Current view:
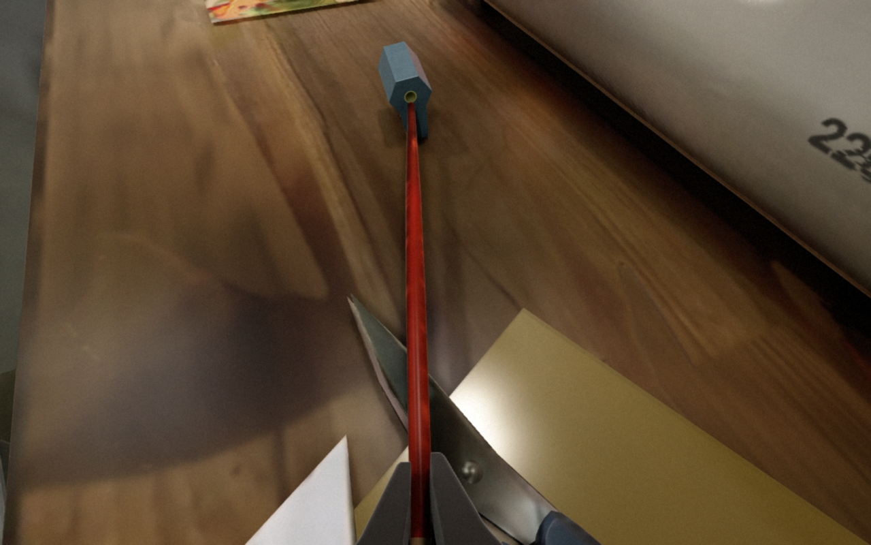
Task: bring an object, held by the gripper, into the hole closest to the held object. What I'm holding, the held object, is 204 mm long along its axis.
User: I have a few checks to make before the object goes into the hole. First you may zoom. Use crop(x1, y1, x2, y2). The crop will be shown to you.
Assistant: crop(350, 80, 450, 180)
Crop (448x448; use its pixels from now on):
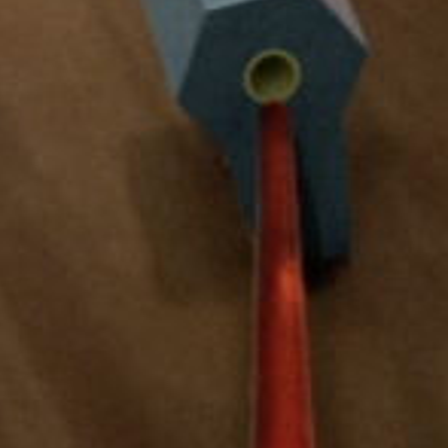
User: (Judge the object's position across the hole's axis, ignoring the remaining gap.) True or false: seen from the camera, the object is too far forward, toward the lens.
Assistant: False
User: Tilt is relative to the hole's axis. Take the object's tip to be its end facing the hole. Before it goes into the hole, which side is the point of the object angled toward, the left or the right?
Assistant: It's angled toward the right.
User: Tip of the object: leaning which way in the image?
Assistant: Right
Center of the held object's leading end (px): (274, 110)
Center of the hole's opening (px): (272, 77)
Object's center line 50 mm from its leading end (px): (276, 427)
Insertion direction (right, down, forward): [-0.24, -0.79, 0.56]
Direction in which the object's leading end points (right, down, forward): [-0.04, -0.82, 0.58]
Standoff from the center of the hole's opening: 2.1 mm
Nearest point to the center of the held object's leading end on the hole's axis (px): (276, 88)
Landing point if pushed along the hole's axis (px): (270, 100)
